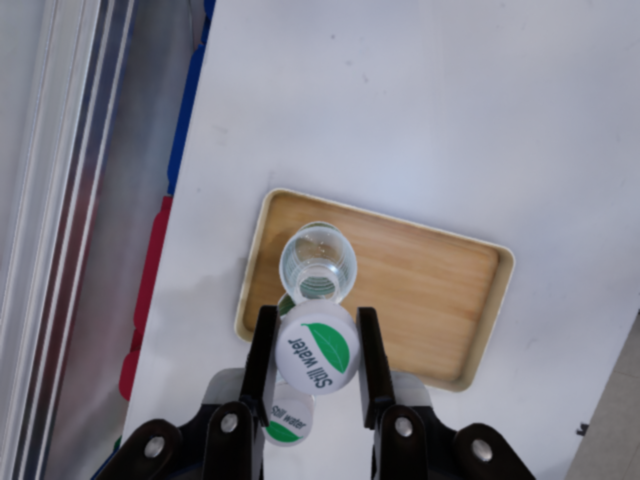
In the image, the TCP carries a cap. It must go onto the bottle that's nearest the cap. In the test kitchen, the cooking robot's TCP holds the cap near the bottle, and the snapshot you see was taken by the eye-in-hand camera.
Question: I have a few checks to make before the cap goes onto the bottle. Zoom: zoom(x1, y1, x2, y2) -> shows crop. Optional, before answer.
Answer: zoom(230, 240, 400, 410)
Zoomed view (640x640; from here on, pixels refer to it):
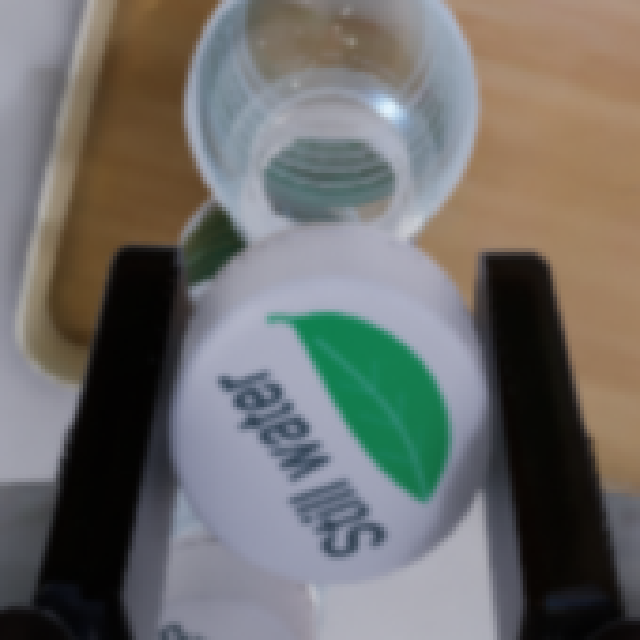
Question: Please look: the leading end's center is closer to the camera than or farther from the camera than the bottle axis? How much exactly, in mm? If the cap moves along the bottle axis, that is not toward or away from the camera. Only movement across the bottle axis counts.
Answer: Farther, 5.9 mm
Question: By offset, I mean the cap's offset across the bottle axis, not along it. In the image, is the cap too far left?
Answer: No
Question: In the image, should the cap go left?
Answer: Yes
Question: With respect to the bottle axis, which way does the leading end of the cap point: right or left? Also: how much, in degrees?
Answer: 0.0°
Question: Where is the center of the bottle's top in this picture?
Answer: [328, 207]
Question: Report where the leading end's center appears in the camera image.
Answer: [331, 365]
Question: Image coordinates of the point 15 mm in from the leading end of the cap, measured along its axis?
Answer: [330, 434]
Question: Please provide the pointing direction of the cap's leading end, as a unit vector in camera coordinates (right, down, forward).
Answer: [0.00, -0.10, 0.99]
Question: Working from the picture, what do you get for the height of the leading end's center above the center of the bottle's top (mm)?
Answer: 36.8 mm
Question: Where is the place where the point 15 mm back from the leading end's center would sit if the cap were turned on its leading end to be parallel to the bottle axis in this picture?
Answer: [330, 437]
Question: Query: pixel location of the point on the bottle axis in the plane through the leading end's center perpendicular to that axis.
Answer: [324, 314]
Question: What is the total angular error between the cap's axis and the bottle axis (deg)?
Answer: 1.3°
